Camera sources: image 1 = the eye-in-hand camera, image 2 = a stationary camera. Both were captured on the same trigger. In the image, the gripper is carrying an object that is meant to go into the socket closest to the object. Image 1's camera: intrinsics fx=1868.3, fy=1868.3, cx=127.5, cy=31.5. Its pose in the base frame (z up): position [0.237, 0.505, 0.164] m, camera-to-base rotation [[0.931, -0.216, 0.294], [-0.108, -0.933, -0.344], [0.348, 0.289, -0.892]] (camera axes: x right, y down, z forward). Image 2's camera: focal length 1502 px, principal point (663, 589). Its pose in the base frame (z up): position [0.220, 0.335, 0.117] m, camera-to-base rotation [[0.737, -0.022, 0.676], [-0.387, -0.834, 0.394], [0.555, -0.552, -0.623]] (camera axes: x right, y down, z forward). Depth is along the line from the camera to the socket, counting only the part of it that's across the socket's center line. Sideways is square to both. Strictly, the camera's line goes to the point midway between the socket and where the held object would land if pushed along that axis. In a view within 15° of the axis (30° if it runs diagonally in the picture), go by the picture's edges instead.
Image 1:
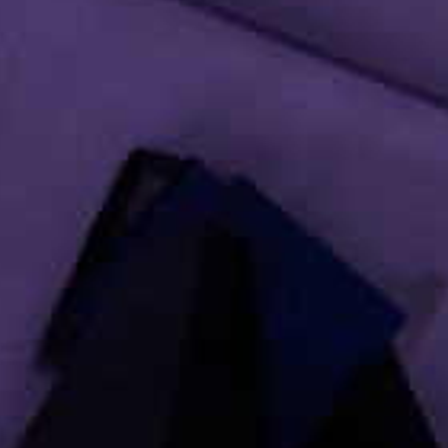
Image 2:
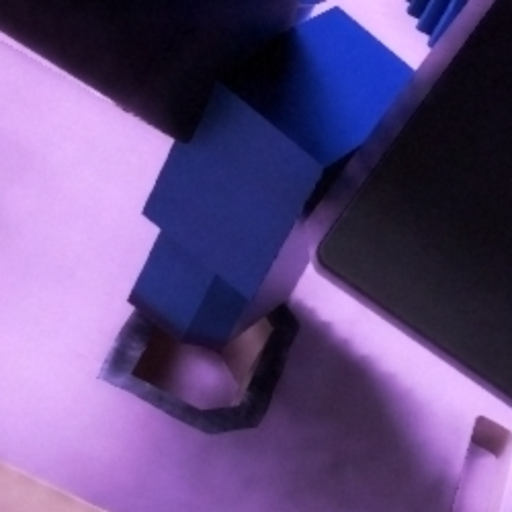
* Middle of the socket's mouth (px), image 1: (146, 277)
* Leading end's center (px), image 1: (160, 254)
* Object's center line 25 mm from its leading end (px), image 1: (276, 379)
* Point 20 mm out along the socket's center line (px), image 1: (233, 377)
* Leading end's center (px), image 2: (219, 293)
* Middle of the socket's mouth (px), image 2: (211, 338)
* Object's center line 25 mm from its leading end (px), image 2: (329, 85)
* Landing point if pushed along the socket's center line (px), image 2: (209, 312)
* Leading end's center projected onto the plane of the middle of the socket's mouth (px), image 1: (149, 243)

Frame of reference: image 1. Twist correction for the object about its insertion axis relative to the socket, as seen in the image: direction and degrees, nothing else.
counterclockwise 17°

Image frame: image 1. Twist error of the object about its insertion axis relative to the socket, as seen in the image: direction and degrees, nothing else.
clockwise 17°

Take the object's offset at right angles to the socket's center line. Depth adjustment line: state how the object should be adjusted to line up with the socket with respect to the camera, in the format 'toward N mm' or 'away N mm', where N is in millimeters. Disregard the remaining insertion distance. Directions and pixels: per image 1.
away 2.5 mm

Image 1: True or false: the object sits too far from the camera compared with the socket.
False

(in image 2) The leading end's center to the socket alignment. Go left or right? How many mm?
Right, 1.3 mm

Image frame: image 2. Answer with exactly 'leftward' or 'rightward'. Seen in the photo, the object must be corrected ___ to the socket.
rightward
